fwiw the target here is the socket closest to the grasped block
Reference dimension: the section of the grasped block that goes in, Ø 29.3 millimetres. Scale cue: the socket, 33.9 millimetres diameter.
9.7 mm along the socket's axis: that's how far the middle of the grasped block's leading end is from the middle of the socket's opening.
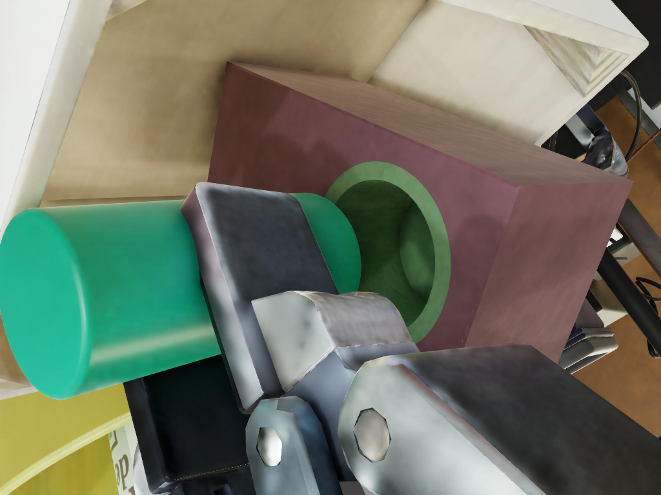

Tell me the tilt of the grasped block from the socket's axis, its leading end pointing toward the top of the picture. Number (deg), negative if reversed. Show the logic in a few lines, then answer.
Leading end at (312, 258)
50 mm back along its center line: (101, 300)
If it were straight, that would be at (84, 287)
The difference has a component of 15.1 px toward the bottom of the picture
At about 6.1 px/mm, that's 15.1 / 6.1 = 2.5 mm
Its rear end leans asin(2.5 / 50) = 3° that way, so its leading end points toward the top of the picture
Answer: 3

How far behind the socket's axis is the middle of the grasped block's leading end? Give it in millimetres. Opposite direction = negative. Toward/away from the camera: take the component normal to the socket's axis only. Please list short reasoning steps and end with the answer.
Leading end at (312, 258), socket at (374, 257)
Gap along the axis ≈ 9.7 mm
Pushed straight in, it lands at (344, 254)
Its miss has a component of 29.3 px away from the viewer
Scale that way ≈ 3.13 px/mm
Offset = 29.3 / 3.13 = 9.4 mm
Answer: 9.4

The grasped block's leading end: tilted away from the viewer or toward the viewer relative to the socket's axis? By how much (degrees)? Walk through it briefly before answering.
Leading end at (312, 258)
50 mm back along its center line: (101, 300)
If it were straight, that would be at (84, 287)
The difference has a component of 12.9 px toward the viewer
At about 2.35 px/mm, that's 12.9 / 2.35 = 5.5 mm
Its rear end leans asin(5.5 / 50) = 6° that way, so its leading end points away from the viewer
Answer: 6 degrees away

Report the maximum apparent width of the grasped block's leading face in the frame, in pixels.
131

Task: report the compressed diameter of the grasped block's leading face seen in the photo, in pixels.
94

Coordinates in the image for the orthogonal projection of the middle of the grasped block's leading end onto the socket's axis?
(342, 262)
